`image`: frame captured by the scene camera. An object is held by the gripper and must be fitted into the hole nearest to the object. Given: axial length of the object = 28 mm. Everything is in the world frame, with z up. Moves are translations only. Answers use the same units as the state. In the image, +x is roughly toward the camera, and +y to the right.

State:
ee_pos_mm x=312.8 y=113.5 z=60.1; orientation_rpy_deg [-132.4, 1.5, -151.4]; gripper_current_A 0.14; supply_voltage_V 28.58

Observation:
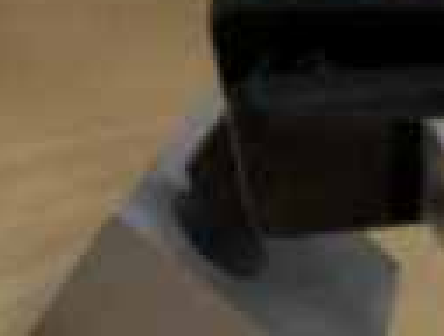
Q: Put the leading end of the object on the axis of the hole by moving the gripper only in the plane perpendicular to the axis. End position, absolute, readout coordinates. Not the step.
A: x=309.9 y=116.3 z=60.1
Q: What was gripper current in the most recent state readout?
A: 0.14 A
